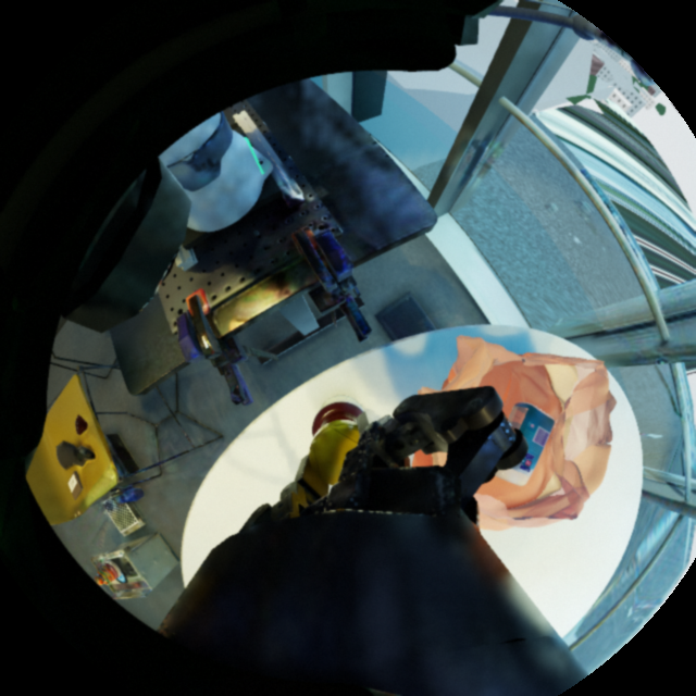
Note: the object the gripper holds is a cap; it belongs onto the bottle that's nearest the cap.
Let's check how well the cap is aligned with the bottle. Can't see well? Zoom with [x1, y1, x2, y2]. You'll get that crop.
[280, 380, 400, 500]
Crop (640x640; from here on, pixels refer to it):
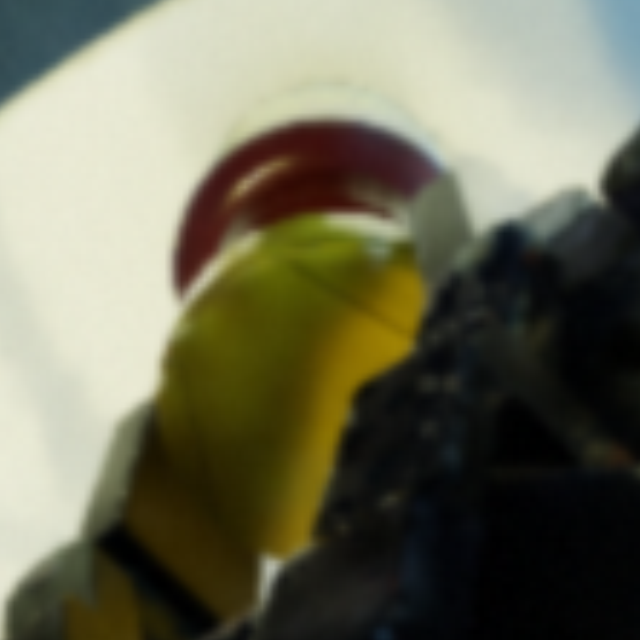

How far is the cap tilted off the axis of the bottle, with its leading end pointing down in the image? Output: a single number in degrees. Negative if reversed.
-6

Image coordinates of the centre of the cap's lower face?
[334, 370]

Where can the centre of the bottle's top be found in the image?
[329, 311]

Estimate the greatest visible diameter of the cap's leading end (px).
331 px

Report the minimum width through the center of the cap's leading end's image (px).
301 px

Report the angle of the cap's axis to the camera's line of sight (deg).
21°

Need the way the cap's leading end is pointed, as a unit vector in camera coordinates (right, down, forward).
[-0.05, -0.01, 1.00]

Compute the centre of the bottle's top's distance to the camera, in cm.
21.1 cm

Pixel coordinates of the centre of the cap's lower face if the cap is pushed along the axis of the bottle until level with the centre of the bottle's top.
[332, 313]

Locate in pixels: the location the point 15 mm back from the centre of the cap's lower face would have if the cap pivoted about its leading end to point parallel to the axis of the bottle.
[334, 405]
